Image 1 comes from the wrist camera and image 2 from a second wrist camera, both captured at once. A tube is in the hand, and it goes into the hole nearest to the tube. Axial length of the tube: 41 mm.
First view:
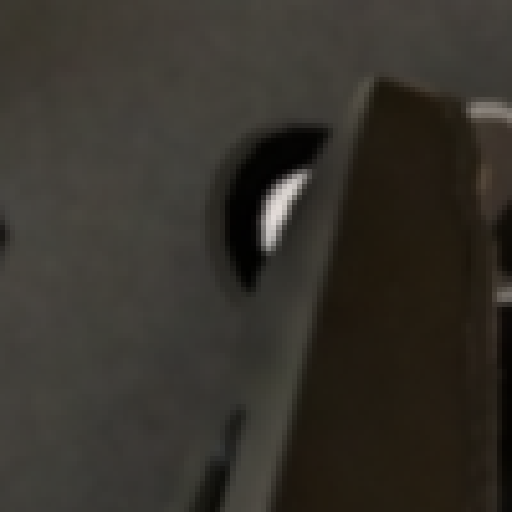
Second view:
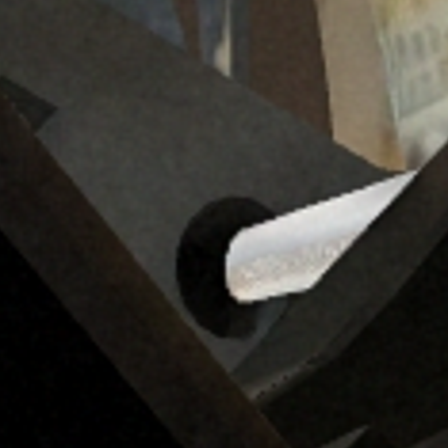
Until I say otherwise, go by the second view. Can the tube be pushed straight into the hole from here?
Not yet. Tilt the tube's back end 15° left and 3° up in the image, pivoting on its leading end. Then slide it straight in.
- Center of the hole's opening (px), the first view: (298, 230)
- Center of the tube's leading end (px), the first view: (303, 232)
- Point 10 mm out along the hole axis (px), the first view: (286, 232)
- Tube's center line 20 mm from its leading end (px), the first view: (384, 219)
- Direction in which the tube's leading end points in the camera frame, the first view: [-0.30, 0.00, 0.95]
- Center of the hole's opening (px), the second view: (236, 266)
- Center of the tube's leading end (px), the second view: (247, 264)
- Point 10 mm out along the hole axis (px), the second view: (290, 229)
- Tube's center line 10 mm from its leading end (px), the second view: (330, 241)
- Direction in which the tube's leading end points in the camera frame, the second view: [-0.72, 0.28, 0.64]
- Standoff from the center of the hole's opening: 1.4 mm
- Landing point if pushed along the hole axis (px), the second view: (239, 269)
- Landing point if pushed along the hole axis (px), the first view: (305, 232)
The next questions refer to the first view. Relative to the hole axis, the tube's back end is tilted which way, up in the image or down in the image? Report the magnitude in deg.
2° up
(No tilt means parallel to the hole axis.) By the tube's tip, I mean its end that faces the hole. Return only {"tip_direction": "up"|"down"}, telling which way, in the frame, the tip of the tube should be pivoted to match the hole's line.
{"tip_direction": "up"}
